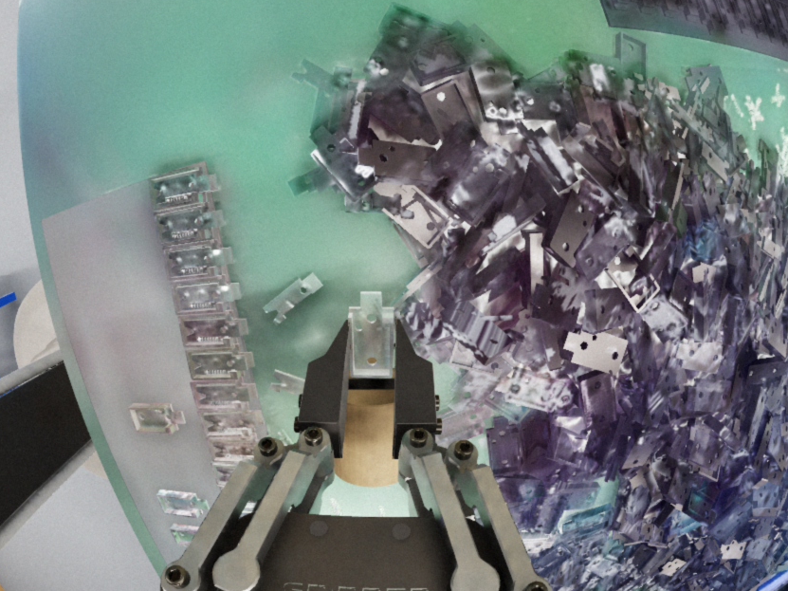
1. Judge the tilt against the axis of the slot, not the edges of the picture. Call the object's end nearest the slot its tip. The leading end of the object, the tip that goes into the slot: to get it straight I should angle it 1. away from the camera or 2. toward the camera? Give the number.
2
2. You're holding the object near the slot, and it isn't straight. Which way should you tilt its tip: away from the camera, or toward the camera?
toward
